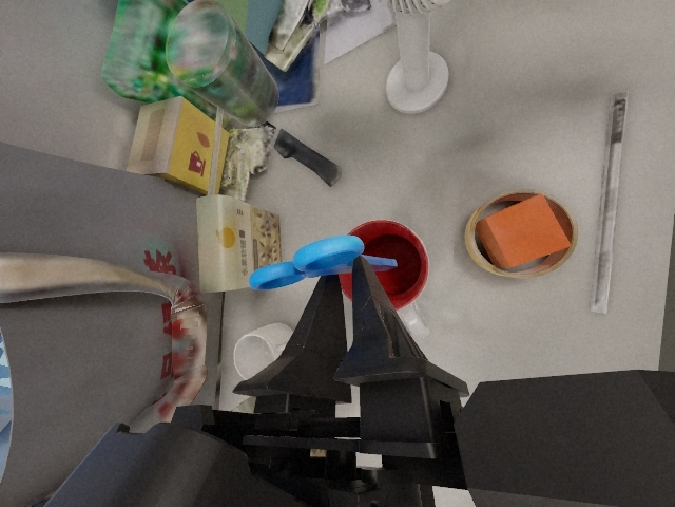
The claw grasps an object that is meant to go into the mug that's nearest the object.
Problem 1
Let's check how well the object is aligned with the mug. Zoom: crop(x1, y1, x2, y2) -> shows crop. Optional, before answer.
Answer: crop(290, 170, 480, 360)
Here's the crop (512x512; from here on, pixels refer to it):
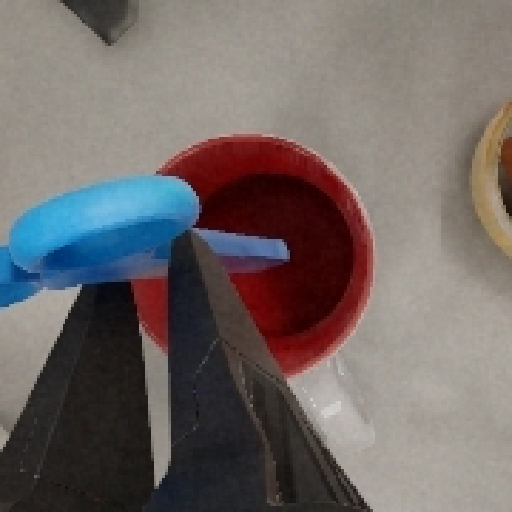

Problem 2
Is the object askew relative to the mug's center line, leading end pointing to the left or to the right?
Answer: Right

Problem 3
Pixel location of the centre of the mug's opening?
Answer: [240, 258]

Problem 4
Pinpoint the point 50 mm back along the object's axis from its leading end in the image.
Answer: [198, 255]

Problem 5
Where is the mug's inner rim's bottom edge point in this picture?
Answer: [241, 379]

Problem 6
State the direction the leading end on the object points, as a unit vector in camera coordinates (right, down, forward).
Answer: [0.57, 0.05, 0.82]

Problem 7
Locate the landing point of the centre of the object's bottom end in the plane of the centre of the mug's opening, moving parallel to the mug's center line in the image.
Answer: [274, 256]

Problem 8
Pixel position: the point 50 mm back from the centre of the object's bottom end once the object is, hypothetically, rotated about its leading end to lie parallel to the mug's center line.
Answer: [256, 260]
